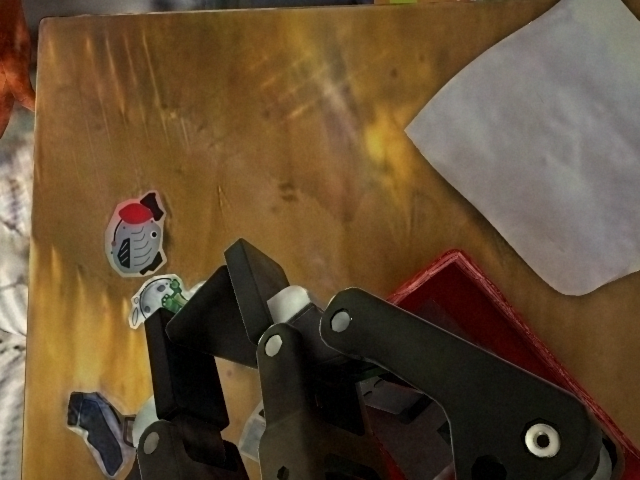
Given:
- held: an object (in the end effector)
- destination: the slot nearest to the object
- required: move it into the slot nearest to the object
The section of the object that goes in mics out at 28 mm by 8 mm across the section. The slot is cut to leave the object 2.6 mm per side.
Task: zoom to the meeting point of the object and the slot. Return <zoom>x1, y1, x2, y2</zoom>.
<zoom>360, 330, 490, 460</zoom>
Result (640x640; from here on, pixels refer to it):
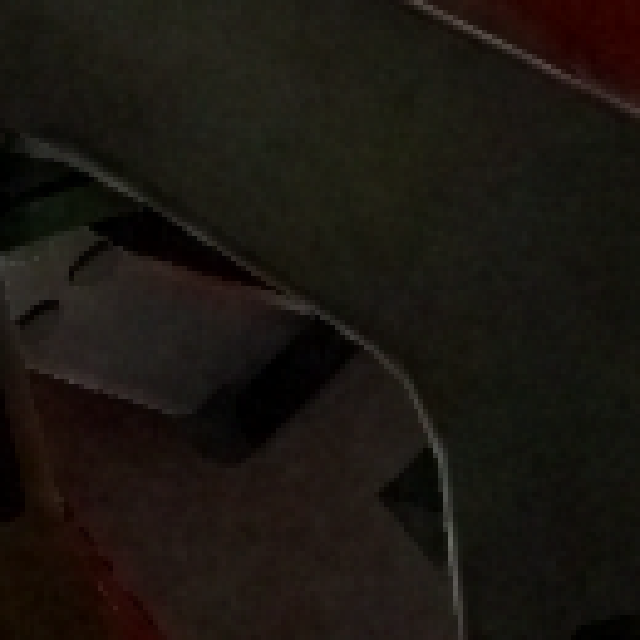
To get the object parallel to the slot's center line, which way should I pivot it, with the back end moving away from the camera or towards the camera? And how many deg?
3° towards
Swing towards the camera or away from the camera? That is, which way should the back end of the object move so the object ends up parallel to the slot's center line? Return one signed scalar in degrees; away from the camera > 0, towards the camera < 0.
-3
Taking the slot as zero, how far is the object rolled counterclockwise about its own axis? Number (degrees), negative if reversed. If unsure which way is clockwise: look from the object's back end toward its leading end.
1
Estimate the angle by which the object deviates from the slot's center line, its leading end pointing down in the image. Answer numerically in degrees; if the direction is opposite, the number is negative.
0
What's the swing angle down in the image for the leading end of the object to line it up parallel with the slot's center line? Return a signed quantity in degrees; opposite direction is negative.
0
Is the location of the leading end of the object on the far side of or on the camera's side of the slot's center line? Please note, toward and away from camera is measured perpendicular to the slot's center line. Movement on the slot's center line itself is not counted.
far side
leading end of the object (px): (257, 308)
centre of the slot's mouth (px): (293, 325)
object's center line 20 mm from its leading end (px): (179, 275)
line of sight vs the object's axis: 24°
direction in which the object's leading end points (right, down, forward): [0.51, 0.38, 0.77]
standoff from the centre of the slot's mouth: 4 mm
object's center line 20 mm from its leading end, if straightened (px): (187, 280)
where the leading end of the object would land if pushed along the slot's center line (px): (270, 313)
